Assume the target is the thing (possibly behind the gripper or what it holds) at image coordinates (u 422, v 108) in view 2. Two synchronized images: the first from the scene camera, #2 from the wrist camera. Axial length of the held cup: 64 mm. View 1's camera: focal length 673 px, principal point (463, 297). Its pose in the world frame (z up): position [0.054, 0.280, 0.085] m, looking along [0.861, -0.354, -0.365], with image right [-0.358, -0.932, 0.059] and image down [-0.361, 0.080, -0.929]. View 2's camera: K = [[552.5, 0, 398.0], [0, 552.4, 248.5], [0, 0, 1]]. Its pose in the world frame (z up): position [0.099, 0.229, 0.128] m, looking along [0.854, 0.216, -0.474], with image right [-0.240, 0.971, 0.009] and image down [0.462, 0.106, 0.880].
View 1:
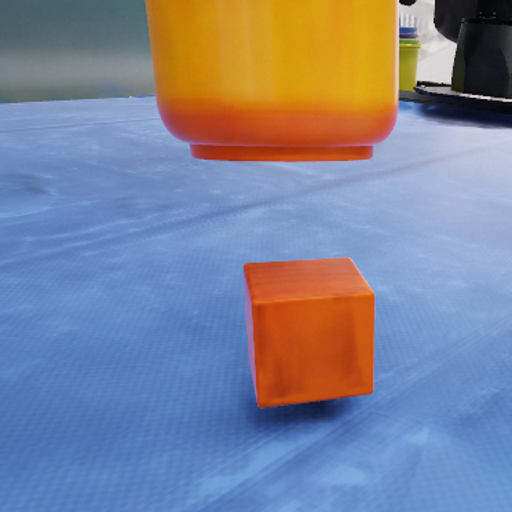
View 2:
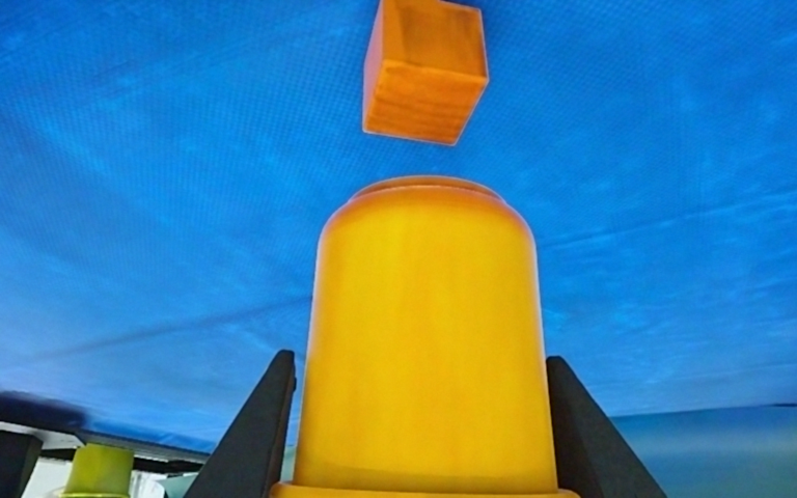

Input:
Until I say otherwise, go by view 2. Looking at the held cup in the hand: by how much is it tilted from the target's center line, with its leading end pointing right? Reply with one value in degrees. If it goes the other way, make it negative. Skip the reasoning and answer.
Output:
3

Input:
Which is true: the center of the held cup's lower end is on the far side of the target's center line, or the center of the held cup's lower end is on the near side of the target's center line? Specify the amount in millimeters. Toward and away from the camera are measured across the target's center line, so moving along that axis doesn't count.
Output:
8.9 mm to the far side

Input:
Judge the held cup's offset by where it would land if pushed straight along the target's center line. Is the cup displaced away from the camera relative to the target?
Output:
Yes

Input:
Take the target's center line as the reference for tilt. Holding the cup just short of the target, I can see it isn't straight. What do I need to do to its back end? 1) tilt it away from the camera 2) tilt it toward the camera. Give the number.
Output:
2

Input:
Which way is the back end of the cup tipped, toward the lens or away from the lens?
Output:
Away from the lens
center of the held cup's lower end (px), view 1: (285, 157)
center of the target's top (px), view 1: (306, 276)
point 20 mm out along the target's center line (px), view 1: (303, 187)
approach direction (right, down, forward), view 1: [-0.06, 0.93, 0.36]
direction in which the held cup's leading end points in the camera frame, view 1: [-0.02, 0.97, 0.24]
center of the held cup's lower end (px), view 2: (426, 213)
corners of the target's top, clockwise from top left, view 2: (382, 60), (491, 80), (455, 147), (361, 133)
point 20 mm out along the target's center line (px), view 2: (425, 175)
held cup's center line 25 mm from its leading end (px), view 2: (425, 316)
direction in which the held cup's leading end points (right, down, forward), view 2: [0.03, -0.93, 0.36]
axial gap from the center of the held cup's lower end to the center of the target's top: 24.8 mm
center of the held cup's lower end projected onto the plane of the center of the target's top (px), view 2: (423, 132)
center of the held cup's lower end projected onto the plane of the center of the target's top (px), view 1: (289, 264)

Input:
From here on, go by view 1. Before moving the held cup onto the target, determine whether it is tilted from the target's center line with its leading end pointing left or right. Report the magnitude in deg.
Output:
1 deg right

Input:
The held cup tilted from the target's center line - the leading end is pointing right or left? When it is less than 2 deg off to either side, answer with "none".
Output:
none

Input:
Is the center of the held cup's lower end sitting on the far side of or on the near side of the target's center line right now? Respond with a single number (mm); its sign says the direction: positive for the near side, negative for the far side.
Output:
-8.1

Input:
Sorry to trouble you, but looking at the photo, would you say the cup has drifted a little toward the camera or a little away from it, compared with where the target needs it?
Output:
away
